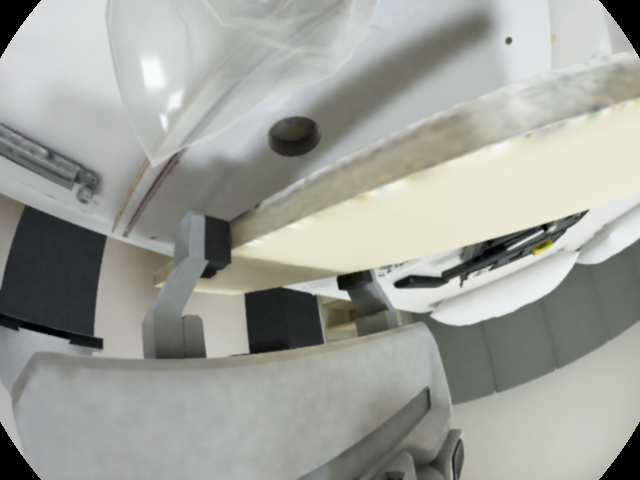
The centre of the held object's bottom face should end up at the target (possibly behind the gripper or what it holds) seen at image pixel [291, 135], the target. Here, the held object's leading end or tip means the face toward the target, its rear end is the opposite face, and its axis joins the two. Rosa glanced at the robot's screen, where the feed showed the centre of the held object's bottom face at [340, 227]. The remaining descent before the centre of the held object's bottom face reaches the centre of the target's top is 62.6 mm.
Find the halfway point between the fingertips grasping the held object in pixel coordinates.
[293, 242]
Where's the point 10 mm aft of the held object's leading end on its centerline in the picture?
[342, 250]
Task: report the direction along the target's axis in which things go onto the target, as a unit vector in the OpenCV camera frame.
[-0.16, -0.88, 0.44]
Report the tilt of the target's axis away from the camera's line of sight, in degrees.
39
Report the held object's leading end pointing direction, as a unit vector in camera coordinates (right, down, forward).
[-0.06, -0.95, 0.30]
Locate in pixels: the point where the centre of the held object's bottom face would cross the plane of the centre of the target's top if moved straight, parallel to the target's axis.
[317, 129]
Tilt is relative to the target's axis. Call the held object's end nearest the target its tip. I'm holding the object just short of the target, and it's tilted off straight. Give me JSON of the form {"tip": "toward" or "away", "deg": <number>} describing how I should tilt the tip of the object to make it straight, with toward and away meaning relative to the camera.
{"tip": "away", "deg": 8}
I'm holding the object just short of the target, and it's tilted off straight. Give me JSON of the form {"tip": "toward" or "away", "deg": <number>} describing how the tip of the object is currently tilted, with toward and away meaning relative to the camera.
{"tip": "toward", "deg": 8}
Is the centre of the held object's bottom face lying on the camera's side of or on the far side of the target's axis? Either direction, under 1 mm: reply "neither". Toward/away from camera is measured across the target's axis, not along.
neither
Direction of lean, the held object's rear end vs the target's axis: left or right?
Left
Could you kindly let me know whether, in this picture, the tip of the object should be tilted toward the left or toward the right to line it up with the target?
The tip should be tilted toward the left.
